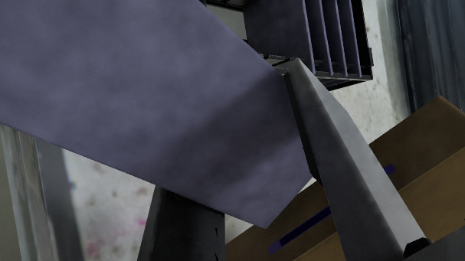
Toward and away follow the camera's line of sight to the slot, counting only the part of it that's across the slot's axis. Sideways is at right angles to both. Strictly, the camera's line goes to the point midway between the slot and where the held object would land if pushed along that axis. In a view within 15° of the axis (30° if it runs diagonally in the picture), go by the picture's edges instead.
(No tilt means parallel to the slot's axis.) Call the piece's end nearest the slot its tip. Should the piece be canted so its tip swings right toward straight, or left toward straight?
Left

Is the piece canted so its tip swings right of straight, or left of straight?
Right

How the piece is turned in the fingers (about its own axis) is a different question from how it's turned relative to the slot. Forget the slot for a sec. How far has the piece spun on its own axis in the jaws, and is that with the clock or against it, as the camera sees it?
15 degrees against the clock

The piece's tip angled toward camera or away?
away

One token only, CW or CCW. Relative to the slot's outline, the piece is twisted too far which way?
CCW

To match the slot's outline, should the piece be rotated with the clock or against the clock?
with

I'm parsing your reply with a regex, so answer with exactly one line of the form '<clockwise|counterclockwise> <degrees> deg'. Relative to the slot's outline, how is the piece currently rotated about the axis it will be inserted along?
counterclockwise 9 deg
